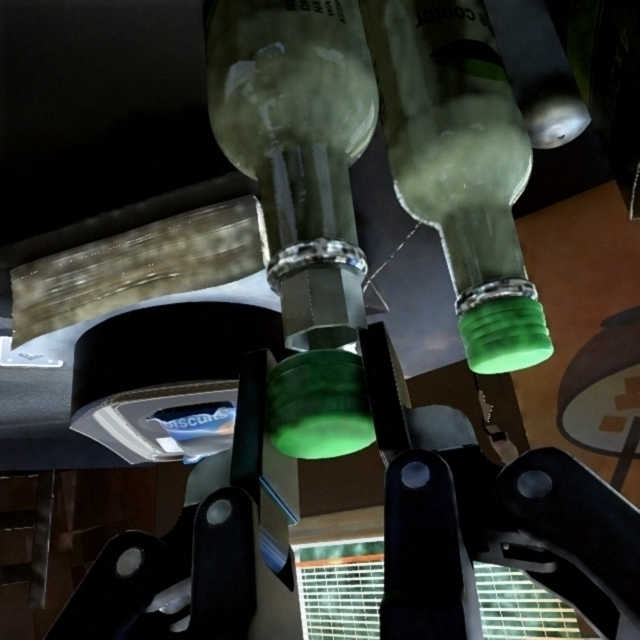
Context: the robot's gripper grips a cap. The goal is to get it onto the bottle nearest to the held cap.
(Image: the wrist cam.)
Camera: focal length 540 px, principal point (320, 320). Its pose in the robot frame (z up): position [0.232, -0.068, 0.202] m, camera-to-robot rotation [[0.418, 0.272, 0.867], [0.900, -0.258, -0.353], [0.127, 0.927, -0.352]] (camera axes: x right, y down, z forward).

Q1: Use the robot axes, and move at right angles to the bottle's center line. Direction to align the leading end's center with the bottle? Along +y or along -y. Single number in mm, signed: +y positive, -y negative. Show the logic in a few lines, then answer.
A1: Move right ≈ 3.0 mm, along [0.38, 0.92, 0.00]
Move farther from the camera ≈ -3.2 mm, along [0.92, -0.38, 0.00]
y: 3.0 × 0.92 + -3.2 × -0.38 = 4.0 mm
Final answer: 4.0
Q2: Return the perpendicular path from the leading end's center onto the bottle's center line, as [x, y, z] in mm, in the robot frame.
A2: [-1.8, 4.0, 0.0]
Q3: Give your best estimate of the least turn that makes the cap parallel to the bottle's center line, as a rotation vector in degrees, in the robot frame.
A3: [5, 11, 0]
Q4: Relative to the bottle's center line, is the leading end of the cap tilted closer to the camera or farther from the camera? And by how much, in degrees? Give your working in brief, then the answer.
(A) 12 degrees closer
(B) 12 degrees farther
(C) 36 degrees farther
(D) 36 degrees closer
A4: If it were straight, the cap would be seen about 75° from end-on
It's seen about 63° from end-on
Its tail end leans 75 - 63 = 12° closer to the camera, so its leading end points farther from the camera
Final answer: B
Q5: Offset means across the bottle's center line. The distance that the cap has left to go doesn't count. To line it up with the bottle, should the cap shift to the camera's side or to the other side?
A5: the camera's side
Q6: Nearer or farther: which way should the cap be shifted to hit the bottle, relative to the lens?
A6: Nearer
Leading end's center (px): (318, 372)
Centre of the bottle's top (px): (326, 338)
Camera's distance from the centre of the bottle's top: 12.9 cm
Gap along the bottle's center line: 7.1 mm
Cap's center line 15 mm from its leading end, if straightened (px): (326, 435)
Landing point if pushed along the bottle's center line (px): (314, 344)
